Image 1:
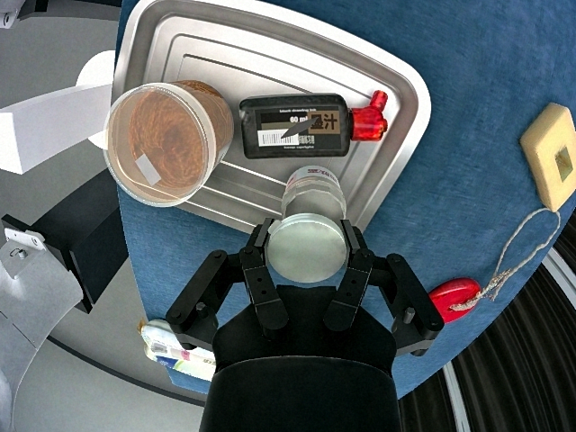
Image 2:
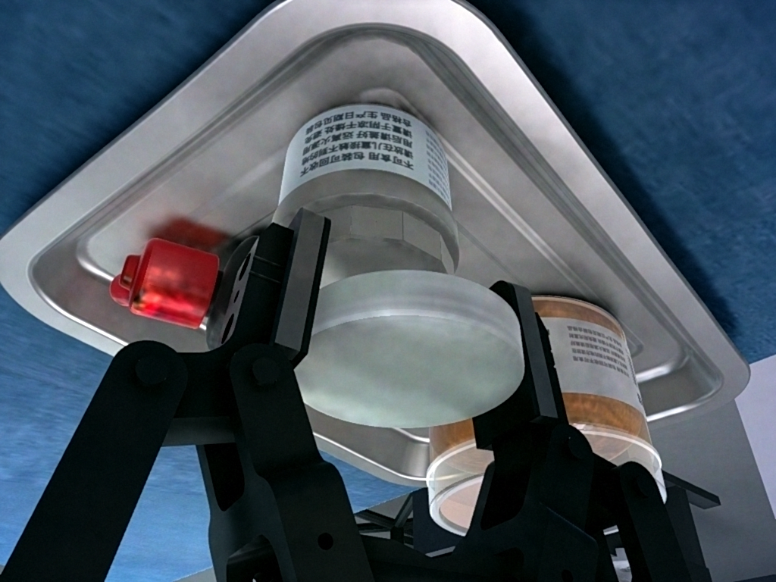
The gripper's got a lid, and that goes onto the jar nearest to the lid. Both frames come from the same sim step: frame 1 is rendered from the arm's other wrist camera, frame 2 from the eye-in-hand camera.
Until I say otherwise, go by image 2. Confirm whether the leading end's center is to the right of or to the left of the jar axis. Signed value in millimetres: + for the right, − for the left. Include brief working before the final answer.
Leading end at (403, 337), jar at (362, 294)
Gap along the axis ≈ 17.9 mm
Pushed straight on, it lands at (402, 275)
Its miss has a component of 39.1 px to the right
Scale that way ≈ 4.03 px/mm
Offset = 39.1 / 4.03 = 9.7 mm
Answer: 9.7

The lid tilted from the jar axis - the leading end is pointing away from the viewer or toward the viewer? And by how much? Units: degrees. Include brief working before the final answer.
If it were straight, the lid would be seen about 58° from end-on
It's seen about 59° from end-on
Its rear end leans 59 - 58 = 1° away from the viewer, so its leading end points toward the viewer
Answer: Toward, 1°

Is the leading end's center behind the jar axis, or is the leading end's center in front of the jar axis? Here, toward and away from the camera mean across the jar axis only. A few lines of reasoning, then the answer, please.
Image 2: leading end at (403, 337), jar at (362, 294)
Image 1: leading end at (306, 245), jar at (314, 217)
Let g be the gap along the axis, d the offset away from image 2's camera, and s the offset to the right in image 2
s ≈ 9.7 mm
In image 2 it looks 9.6 mm out along the axis: 0.81 g + 0.59 d - 0.02 s = 9.6
In image 1 it looks 19.0 mm out along the axis: 0.53 g - 0.77 d + 0.35 s = 19.0
Solving: g = 17.9 mm, d = -8.0 mm
Answer: In front

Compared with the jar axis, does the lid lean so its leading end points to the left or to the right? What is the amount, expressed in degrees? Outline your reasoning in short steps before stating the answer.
Leading end at (403, 337)
10 mm back along its center line: (403, 377)
If it were straight, that would be at (403, 376)
The difference has a component of 0.3 px to the left
At about 4.57 px/mm, that's 0.3 / 4.57 = 0.1 mm
Its rear end leans asin(0.1 / 10) = 1° that way, so its leading end points to the right
Answer: Right, 1°
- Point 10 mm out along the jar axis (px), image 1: (314, 225)
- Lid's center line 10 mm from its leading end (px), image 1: (306, 254)
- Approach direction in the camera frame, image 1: [0.06, -0.52, 0.85]
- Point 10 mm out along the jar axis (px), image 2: (362, 327)
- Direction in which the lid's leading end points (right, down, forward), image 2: [0.01, -0.82, 0.58]
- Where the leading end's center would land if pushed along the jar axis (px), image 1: (307, 230)

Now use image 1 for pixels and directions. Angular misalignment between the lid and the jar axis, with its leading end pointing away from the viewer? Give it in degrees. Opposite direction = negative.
1

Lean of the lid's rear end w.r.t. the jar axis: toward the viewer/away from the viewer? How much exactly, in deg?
Toward, 1°

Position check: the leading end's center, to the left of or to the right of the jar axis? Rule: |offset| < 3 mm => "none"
Left

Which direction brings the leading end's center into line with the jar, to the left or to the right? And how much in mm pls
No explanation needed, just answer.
Right, 5.3 mm
